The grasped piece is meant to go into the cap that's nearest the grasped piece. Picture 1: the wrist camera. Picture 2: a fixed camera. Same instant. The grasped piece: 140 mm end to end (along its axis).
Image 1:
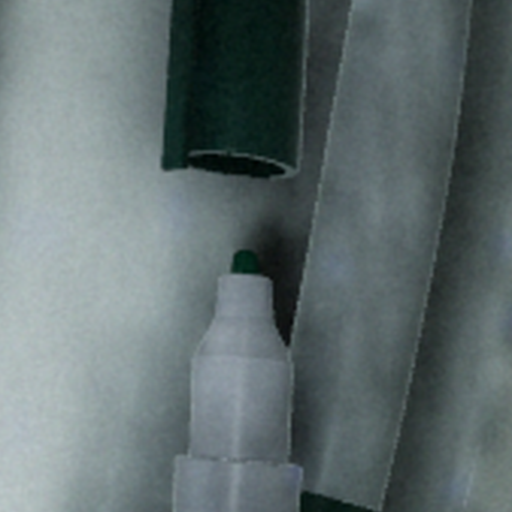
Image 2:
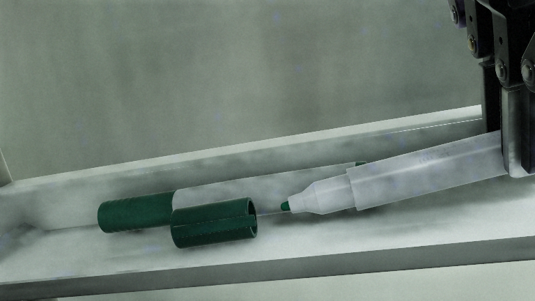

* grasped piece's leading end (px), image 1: [245, 250]
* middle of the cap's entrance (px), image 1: [234, 165]
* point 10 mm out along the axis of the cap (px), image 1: [229, 233]
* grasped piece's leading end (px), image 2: [280, 207]
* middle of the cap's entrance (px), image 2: [252, 217]
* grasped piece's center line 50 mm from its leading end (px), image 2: [400, 177]
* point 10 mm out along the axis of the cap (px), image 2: [275, 213]
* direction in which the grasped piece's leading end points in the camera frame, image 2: [-0.95, 0.26, 0.15]
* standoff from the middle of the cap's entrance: 12.2 mm
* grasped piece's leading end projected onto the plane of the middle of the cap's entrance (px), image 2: [252, 212]
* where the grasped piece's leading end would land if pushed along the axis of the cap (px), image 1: [252, 166]
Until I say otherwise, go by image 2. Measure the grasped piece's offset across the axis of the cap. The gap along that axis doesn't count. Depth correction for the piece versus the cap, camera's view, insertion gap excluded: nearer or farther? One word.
nearer
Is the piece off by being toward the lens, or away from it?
Away from the lens, 1.3 mm.
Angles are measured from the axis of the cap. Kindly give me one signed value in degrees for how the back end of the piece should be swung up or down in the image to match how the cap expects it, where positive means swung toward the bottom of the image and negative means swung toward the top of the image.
+5°
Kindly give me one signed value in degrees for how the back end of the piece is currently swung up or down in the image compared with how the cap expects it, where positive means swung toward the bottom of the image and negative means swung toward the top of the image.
-5°
